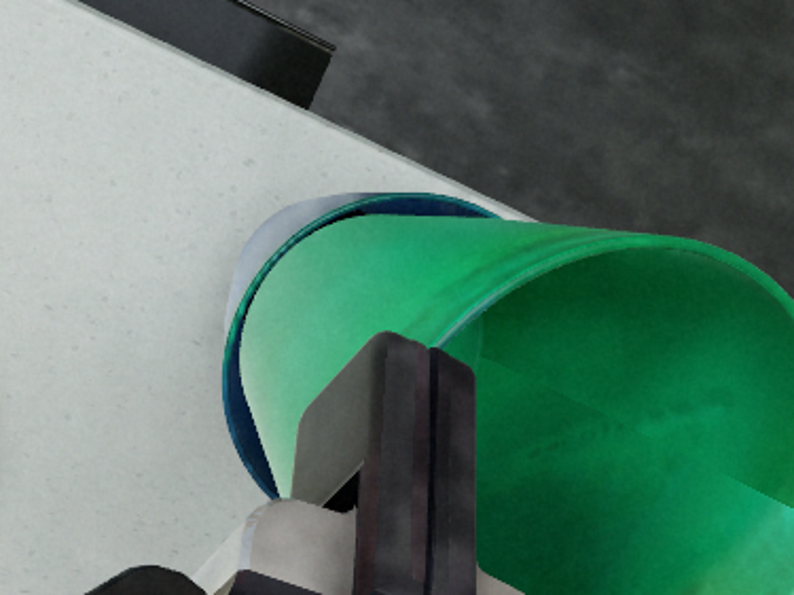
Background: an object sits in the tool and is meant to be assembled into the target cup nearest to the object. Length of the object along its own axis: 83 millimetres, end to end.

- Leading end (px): (365, 344)
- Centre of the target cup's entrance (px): (404, 374)
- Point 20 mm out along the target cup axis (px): (432, 403)
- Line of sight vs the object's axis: 29.3°
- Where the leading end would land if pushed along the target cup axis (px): (340, 316)
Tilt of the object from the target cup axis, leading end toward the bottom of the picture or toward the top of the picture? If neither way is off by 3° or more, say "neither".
neither
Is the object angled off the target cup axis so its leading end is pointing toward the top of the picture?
Yes
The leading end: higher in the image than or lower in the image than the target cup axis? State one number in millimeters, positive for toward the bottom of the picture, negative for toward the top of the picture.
-13.7
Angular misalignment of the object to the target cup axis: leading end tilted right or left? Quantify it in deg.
9.3° left
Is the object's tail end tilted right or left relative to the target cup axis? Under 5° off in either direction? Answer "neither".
Right
